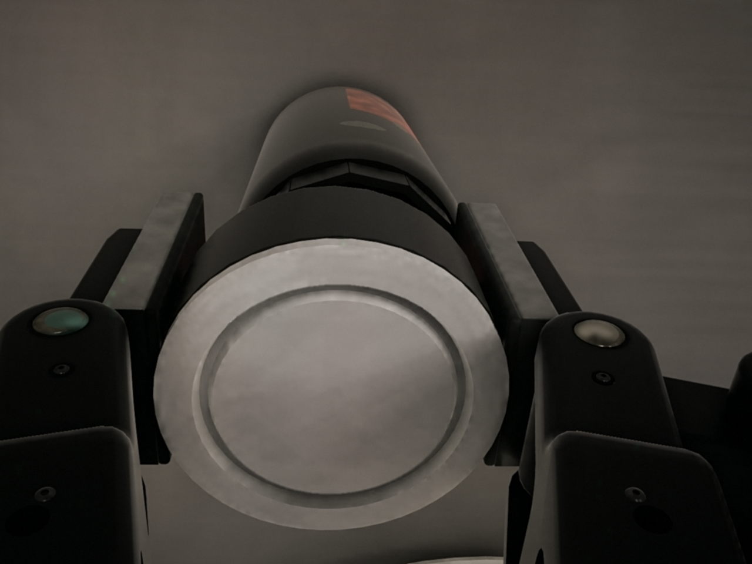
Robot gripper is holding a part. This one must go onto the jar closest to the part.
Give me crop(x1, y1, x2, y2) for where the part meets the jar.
crop(90, 60, 520, 490)
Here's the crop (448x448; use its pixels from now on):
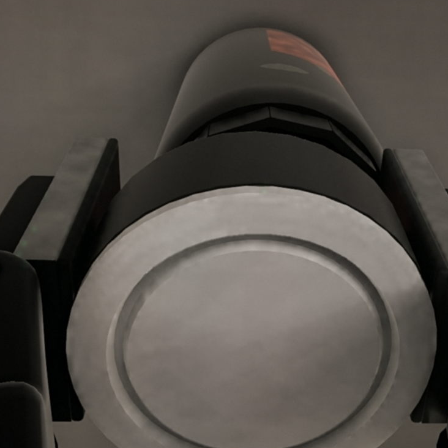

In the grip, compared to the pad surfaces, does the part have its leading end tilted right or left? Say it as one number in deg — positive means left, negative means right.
0

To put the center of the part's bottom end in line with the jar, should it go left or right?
right

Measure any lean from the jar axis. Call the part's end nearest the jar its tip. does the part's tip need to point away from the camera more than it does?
yes

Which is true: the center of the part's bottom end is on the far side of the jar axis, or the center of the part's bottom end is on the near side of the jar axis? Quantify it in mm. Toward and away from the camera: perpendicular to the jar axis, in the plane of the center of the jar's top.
0.4 mm to the near side

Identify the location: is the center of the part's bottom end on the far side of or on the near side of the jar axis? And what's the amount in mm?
0.4 mm to the near side

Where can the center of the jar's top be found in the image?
(274, 234)

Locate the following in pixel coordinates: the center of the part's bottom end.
(252, 279)

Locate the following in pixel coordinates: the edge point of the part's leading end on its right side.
(408, 268)

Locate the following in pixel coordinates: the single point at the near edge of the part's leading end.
(240, 130)

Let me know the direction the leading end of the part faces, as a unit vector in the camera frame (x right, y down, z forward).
[-0.07, -0.48, 0.87]

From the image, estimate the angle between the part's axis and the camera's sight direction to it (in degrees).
32

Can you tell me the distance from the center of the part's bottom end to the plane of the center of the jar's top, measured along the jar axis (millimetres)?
15.9

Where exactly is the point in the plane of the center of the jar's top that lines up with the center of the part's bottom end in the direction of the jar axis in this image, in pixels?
(250, 233)
